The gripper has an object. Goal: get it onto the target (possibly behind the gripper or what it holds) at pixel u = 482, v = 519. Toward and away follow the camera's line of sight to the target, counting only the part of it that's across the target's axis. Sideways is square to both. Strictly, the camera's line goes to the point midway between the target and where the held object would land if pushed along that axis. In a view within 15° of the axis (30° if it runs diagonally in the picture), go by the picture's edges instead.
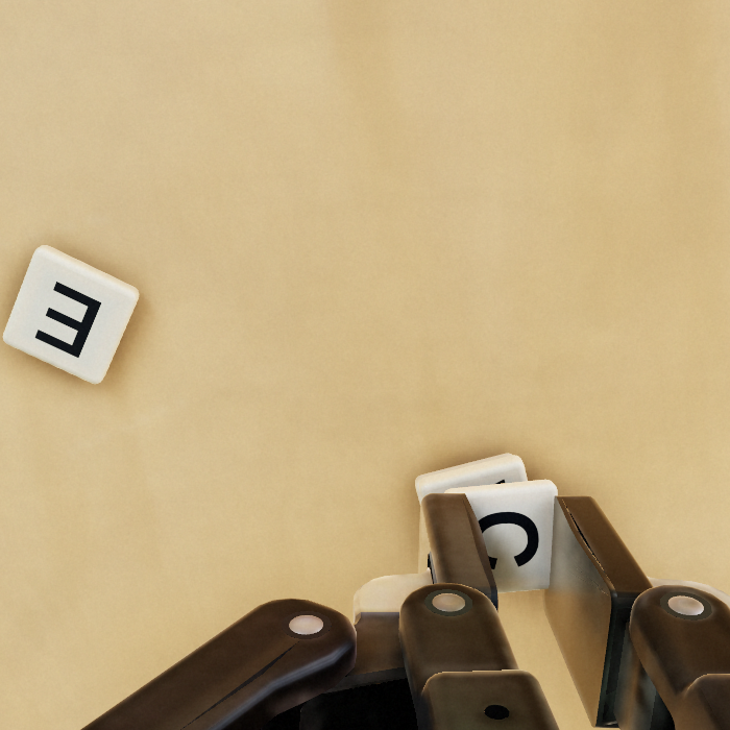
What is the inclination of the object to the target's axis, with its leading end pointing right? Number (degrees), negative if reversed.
-3

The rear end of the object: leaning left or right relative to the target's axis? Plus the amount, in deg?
3° right

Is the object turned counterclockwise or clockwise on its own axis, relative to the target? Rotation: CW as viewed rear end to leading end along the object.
clockwise

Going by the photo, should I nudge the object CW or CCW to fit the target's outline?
Nudge it 10° CCW.

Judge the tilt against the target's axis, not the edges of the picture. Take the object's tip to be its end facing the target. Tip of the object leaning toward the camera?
No

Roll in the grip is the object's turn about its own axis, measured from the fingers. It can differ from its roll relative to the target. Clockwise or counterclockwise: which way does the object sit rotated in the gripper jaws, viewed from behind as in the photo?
Counterclockwise

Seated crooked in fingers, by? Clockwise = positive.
-6°
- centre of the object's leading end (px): [500, 534]
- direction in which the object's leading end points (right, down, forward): [0.05, -0.26, 0.96]
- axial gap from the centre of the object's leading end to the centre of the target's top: 7.6 mm
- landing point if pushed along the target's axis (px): [493, 514]
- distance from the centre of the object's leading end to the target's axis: 2.2 mm
